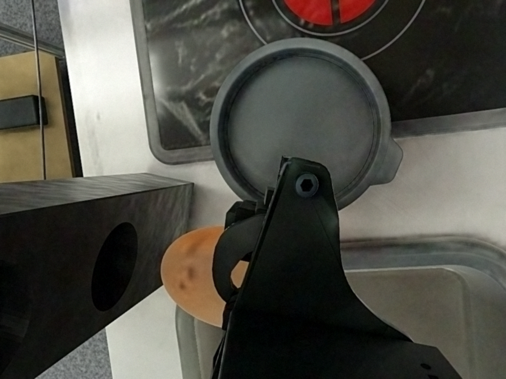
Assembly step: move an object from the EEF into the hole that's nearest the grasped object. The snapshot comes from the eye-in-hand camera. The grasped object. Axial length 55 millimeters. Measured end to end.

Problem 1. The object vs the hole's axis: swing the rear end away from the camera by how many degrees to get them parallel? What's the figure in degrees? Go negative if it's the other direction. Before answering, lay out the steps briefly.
If it were straight, the object would be seen about 70° from end-on
It's seen about 83° from end-on
Its rear end leans 83 - 70 = 13° farther from the camera, so its leading end points closer to the camera
Answer: -13
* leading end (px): (162, 261)
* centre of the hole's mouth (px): (116, 266)
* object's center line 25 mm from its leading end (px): (228, 275)
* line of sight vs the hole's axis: 64 degrees
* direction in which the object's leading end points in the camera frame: [-0.97, -0.22, -0.04]
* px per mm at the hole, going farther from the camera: 1.2
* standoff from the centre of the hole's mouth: 16.5 mm
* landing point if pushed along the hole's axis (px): (121, 251)
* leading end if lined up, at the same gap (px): (157, 276)
